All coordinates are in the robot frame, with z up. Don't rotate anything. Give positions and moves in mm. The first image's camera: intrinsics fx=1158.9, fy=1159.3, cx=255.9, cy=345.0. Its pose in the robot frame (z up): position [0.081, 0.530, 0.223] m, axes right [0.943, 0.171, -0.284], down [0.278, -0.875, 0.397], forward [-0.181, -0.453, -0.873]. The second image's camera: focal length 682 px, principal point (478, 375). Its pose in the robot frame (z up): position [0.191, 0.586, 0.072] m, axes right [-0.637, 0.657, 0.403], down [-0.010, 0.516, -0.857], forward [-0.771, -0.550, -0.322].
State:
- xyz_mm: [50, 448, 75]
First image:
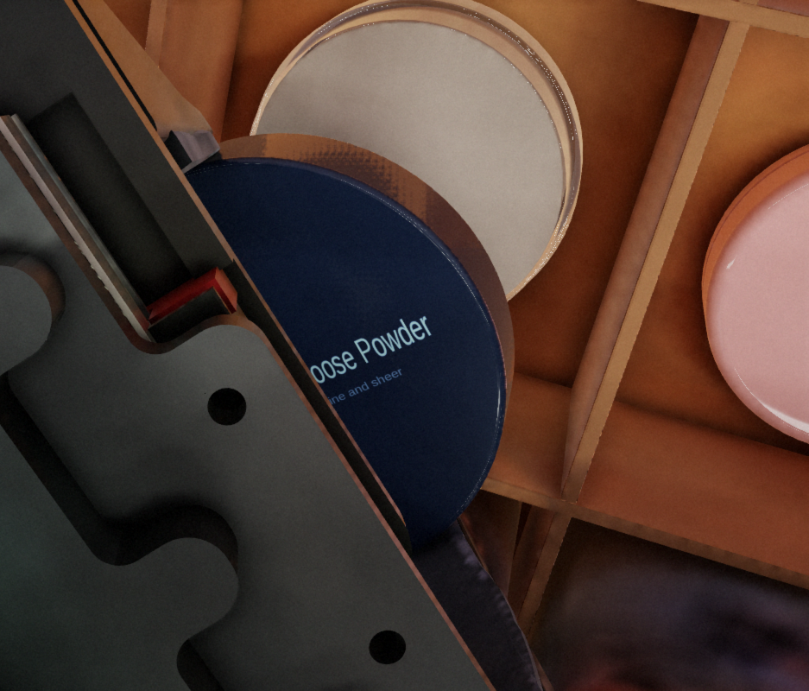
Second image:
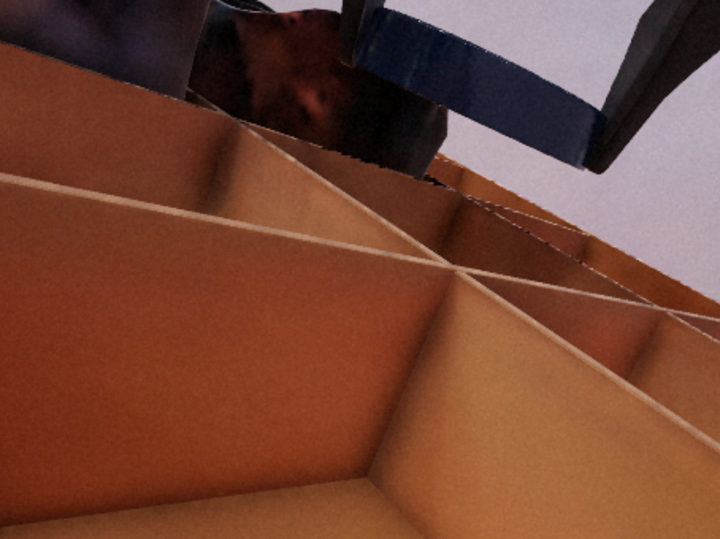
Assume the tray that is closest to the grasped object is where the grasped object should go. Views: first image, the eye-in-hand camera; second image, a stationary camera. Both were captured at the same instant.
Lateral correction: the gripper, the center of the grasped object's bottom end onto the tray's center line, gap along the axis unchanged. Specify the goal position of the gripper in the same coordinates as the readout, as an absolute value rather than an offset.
[55, 463, 75]
